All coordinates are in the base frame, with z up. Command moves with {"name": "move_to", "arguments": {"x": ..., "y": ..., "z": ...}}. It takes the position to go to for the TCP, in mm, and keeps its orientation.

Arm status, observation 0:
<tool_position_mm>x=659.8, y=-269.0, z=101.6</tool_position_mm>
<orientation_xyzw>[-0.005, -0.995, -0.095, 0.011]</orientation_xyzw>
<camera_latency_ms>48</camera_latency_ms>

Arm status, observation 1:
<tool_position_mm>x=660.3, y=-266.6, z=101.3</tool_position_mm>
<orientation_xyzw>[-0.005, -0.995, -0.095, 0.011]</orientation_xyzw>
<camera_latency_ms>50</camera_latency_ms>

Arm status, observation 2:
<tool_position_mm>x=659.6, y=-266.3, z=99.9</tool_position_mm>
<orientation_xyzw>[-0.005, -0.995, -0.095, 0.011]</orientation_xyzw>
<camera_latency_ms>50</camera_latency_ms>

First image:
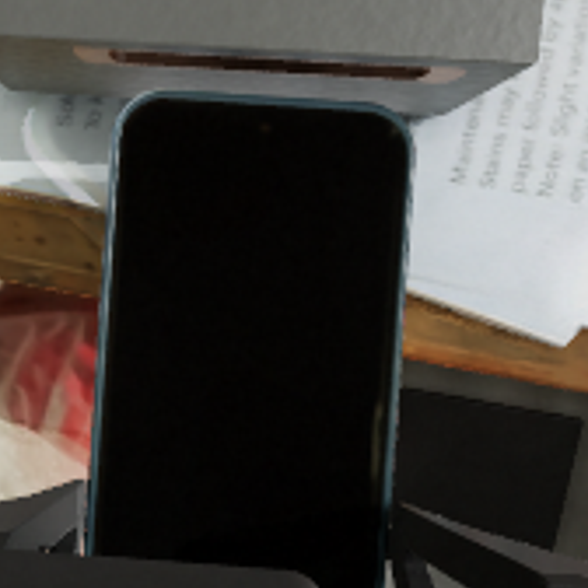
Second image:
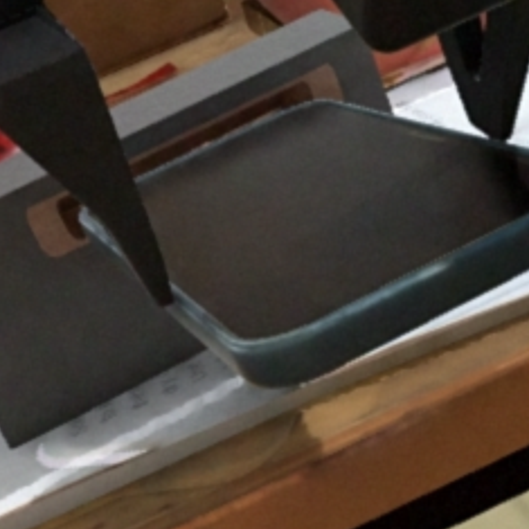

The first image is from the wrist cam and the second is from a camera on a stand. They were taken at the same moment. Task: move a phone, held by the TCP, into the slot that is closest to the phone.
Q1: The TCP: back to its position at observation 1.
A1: {"name": "move_to", "arguments": {"x": 660.3, "y": -266.6, "z": 101.3}}
